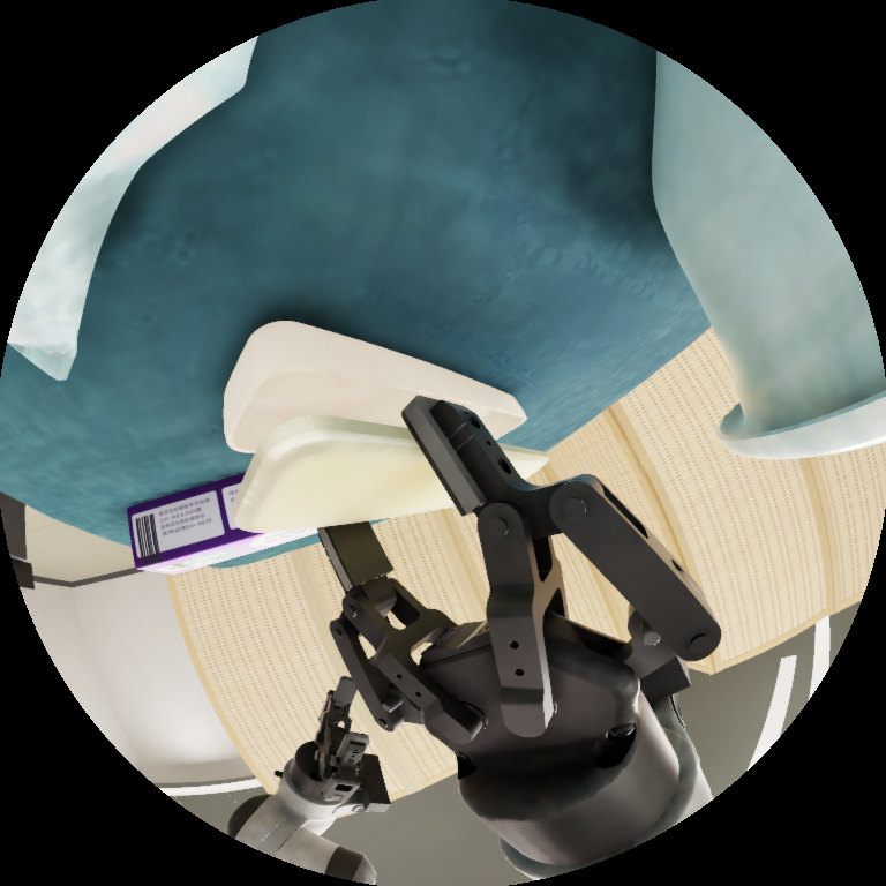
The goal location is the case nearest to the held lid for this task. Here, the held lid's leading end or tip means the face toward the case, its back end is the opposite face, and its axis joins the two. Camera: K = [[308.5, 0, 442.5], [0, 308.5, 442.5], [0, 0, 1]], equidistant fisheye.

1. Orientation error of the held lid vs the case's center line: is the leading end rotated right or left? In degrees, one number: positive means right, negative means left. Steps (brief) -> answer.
Leading end at (453, 475)
10 mm back along its center line: (463, 492)
If it were straight, that would be at (461, 493)
The difference has a component of 2.0 px right
At about 2.1 px/mm, that's 2.0 / 2.1 = 1.0 mm
Its back end leans asin(1.0 / 10) = 6° that way, so its leading end points left
=> -6

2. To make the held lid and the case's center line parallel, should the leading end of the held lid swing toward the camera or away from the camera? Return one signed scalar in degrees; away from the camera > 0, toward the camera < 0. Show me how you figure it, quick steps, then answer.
If it were straight, the held lid would be seen about 80° from end-on
It's seen about 73° from end-on
Its back end leans 80 - 73 = 7° toward the camera, so its leading end points away from the camera
=> -7

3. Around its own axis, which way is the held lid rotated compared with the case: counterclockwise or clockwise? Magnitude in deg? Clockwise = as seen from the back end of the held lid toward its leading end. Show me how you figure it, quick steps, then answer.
Across its leading end, its midline runs from (417, 503) to (494, 441)
Matched to the case, that would run from (418, 503) to (494, 441)
So it's rolled about 2° clockwise
=> clockwise, 2 degrees
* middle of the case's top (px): (432, 428)
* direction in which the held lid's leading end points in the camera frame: [-0.47, -0.79, 0.39]
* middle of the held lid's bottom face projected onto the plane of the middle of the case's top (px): (431, 428)
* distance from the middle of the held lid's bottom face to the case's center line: 0.3 mm
